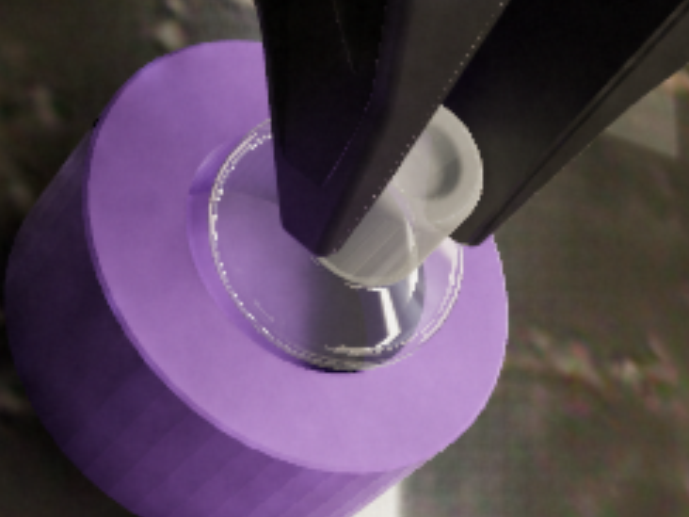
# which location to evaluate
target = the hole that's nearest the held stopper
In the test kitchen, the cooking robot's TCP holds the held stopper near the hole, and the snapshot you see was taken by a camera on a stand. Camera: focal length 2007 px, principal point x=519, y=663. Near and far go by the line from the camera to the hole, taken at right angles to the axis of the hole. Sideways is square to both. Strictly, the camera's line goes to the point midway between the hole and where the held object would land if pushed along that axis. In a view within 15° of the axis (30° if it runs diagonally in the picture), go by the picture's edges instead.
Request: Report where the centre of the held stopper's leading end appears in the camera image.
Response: x=330, y=246

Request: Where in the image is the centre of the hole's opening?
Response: x=309, y=250

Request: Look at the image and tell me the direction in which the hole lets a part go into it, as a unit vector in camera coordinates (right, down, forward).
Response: [-0.54, 0.30, 0.79]

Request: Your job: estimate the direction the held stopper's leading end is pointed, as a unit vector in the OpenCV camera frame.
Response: [-0.47, 0.20, 0.86]

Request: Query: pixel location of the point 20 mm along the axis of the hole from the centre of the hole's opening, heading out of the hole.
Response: x=377, y=182

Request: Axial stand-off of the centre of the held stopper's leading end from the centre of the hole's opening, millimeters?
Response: 4.2 mm

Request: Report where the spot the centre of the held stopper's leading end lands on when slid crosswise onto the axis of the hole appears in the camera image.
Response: x=323, y=236

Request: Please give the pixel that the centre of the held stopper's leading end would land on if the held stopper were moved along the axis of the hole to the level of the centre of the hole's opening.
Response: x=316, y=260

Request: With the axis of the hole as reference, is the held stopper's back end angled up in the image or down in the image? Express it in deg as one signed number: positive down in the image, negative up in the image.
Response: 0

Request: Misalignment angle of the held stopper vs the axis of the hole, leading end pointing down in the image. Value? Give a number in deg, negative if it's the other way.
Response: 0

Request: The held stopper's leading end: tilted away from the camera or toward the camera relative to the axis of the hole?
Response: Away
